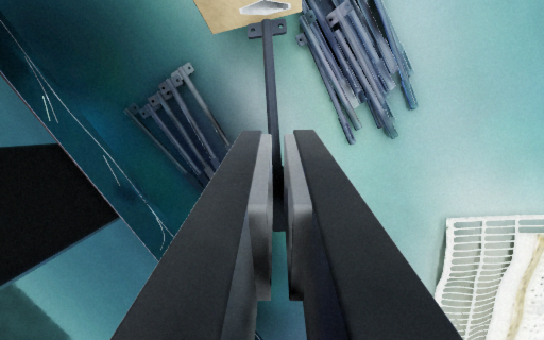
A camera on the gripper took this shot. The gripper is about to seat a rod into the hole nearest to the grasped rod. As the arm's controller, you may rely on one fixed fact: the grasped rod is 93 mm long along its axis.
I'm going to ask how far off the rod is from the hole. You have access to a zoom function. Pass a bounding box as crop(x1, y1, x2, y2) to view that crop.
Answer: crop(170, 0, 340, 170)
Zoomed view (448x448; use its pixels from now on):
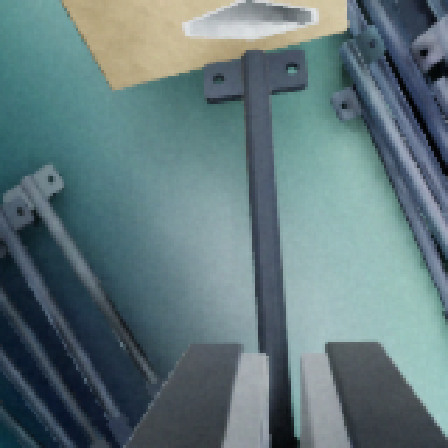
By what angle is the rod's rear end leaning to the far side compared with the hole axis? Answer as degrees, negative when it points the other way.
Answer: 1.4
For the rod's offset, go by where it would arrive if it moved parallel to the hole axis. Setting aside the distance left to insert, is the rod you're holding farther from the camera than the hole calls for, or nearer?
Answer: Farther
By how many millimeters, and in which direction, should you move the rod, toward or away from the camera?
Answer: 3.6 mm toward the camera
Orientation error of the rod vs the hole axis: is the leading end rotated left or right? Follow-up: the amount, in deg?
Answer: left, 0.1°
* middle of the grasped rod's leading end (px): (253, 57)
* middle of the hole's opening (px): (249, 20)
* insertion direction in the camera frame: [-0.06, -0.98, 0.20]
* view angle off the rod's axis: 41.8°
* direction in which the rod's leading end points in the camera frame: [-0.06, -0.98, 0.18]
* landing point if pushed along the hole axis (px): (252, 40)
